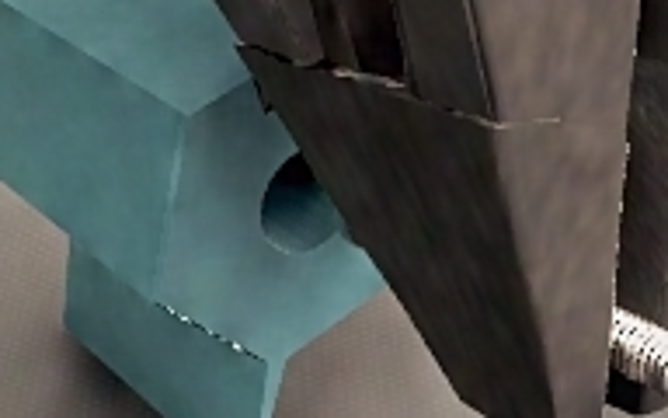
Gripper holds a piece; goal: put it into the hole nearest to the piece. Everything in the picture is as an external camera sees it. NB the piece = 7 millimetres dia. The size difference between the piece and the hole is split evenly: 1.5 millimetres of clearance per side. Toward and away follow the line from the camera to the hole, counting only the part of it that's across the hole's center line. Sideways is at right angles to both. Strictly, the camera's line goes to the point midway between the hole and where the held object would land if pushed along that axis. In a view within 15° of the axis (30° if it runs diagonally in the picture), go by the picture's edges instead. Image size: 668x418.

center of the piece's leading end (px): (358, 200)
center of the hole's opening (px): (309, 199)
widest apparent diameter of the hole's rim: 117 px
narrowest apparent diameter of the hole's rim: 83 px
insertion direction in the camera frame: [-0.61, -0.38, 0.70]
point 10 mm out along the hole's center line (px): (383, 246)
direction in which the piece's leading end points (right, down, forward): [-0.60, -0.33, 0.73]
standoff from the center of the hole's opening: 5.0 mm
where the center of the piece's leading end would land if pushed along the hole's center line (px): (322, 178)
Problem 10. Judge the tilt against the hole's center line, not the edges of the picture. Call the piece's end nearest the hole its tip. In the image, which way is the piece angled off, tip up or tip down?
Tip down
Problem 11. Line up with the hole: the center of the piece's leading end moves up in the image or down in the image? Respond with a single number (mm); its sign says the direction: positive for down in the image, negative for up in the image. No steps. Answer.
2.1
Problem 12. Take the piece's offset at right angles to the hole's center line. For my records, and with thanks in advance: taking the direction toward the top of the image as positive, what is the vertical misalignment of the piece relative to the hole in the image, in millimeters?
+2.1 mm
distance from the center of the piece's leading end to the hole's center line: 2.1 mm
